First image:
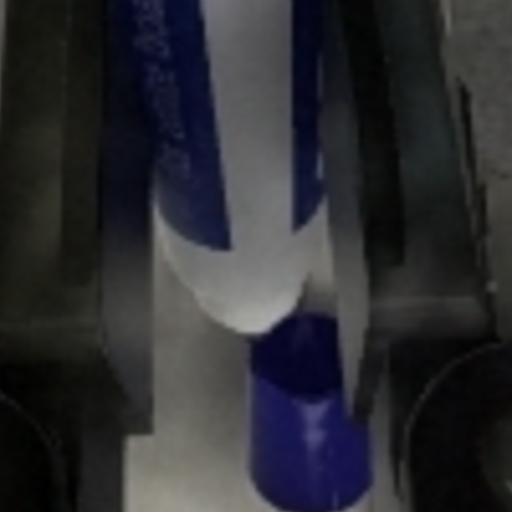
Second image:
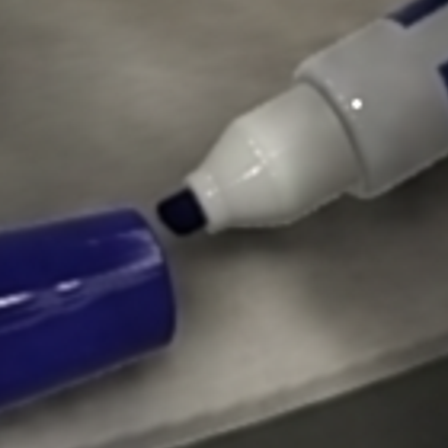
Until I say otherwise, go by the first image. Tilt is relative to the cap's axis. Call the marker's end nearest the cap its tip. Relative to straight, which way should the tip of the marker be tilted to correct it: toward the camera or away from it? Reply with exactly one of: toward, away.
toward
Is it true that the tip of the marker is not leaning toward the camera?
Yes
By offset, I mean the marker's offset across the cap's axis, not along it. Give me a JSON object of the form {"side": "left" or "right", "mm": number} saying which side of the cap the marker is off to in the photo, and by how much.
{"side": "left", "mm": 6.6}
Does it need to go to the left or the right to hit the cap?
right
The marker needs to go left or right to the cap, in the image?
Right
